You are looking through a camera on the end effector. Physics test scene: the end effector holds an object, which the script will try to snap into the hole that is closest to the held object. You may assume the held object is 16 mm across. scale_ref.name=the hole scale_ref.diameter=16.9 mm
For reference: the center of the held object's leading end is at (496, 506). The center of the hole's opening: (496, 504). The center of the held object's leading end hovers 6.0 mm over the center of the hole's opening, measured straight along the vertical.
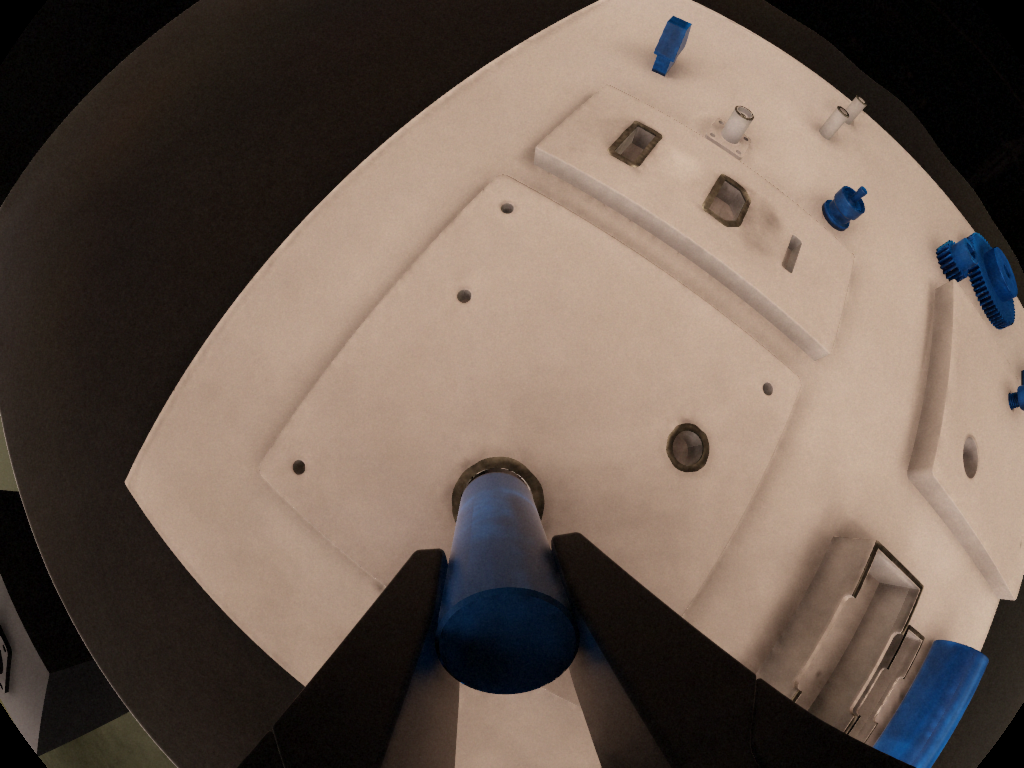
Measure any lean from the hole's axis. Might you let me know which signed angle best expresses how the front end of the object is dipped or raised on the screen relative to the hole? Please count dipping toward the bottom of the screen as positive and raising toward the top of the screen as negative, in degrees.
-15°
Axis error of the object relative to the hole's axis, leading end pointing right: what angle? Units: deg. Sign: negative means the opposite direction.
-2
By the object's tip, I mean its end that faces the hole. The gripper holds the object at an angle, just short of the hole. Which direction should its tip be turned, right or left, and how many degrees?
Right, 2 degrees
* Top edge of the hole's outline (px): (497, 467)
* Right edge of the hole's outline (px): (534, 504)
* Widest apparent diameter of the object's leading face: 73 px
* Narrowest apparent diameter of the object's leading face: 68 px
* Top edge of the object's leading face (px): (497, 471)
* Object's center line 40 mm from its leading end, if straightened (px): (494, 528)
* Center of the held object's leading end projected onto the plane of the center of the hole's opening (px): (497, 504)
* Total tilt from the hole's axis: 15 degrees
